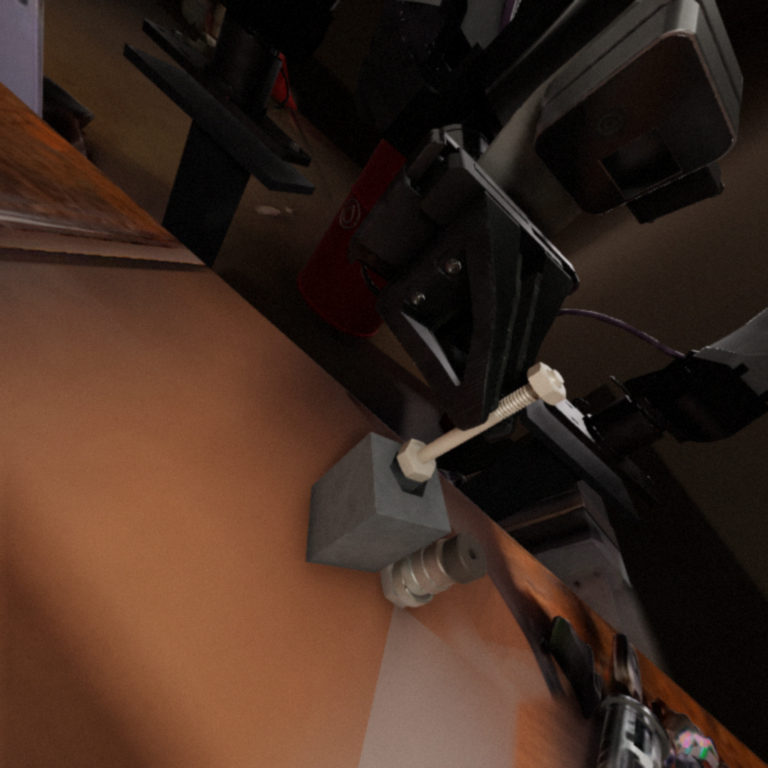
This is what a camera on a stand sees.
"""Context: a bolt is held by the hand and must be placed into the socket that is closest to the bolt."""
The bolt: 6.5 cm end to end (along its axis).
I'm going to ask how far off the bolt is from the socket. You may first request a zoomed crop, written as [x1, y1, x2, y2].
[300, 330, 540, 570]
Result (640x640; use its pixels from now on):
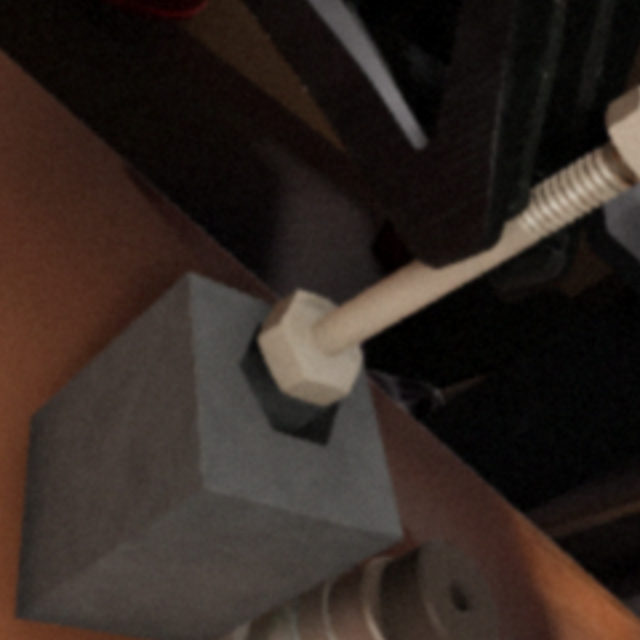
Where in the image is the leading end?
[297, 355]
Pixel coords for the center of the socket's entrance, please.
[291, 383]
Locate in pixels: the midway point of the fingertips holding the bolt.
[491, 261]
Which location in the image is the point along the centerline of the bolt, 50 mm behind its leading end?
[570, 193]
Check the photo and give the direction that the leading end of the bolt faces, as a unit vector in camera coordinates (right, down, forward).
[-0.60, 0.53, 0.59]
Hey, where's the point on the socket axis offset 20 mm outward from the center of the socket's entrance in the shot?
[381, 317]
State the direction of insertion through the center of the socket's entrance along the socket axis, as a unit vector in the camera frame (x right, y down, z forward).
[-0.60, 0.61, 0.51]
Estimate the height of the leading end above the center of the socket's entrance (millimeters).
3.7 mm
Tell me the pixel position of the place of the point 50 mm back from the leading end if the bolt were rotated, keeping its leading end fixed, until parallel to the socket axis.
[557, 159]
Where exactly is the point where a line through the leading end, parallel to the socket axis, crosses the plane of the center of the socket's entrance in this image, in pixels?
[282, 366]
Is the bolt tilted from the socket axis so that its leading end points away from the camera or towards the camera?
Away
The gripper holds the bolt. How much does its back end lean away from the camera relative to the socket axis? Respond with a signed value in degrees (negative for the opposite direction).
-4.4
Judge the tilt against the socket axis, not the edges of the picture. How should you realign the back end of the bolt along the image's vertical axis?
Tilt it up
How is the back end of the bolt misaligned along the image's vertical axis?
Tilted down
